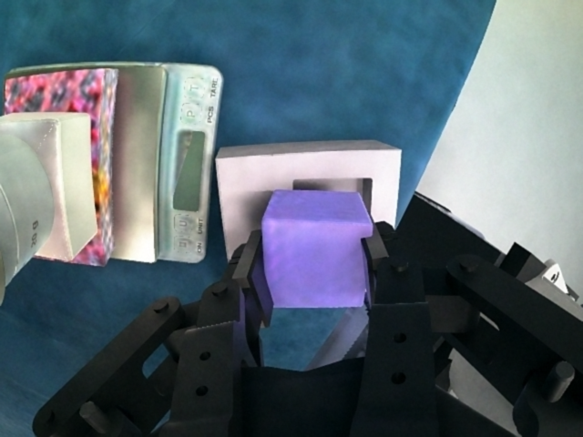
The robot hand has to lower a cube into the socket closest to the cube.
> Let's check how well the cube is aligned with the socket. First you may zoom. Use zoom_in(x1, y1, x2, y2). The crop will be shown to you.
zoom_in(200, 110, 410, 320)
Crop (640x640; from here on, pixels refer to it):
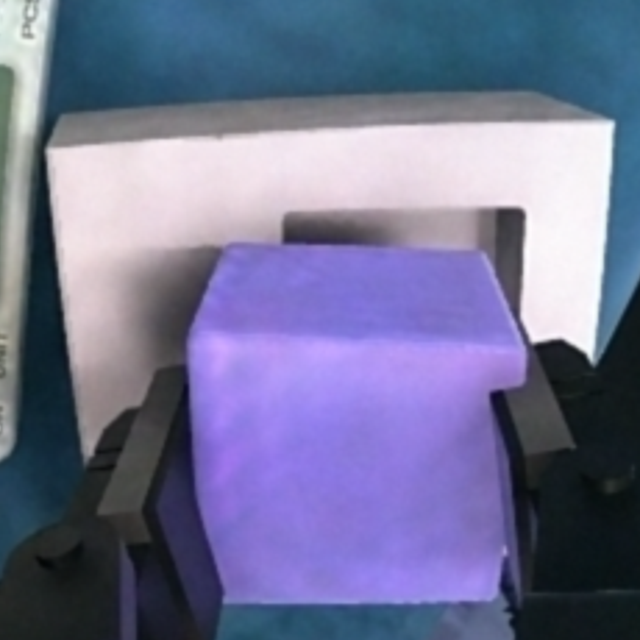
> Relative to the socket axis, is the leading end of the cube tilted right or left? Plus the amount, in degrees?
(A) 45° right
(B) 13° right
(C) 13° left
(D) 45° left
B
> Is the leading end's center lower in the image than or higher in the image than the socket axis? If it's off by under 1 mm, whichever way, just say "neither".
Lower
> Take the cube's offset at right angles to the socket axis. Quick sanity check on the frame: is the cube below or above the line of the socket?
Below
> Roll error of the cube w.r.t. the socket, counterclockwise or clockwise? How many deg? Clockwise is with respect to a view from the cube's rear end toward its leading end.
0°
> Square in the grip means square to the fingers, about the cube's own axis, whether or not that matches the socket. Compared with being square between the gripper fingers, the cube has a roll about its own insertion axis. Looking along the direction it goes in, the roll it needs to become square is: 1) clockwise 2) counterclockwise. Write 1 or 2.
2
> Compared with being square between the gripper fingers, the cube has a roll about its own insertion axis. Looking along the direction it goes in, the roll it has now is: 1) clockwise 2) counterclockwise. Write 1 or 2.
1
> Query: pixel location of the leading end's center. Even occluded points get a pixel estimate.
(354, 356)
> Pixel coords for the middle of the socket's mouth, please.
(405, 321)
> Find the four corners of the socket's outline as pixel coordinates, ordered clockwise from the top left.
(277, 212), (528, 197), (513, 414), (284, 441)
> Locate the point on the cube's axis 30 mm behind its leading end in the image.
(356, 463)
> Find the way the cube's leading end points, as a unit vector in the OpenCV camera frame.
[0.07, -0.40, 0.92]
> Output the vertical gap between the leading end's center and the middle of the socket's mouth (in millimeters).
5.9 mm
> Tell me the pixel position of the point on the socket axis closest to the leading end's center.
(417, 336)
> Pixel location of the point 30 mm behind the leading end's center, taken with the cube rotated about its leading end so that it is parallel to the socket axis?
(413, 458)
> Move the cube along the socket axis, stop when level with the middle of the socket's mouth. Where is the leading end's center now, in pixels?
(345, 340)
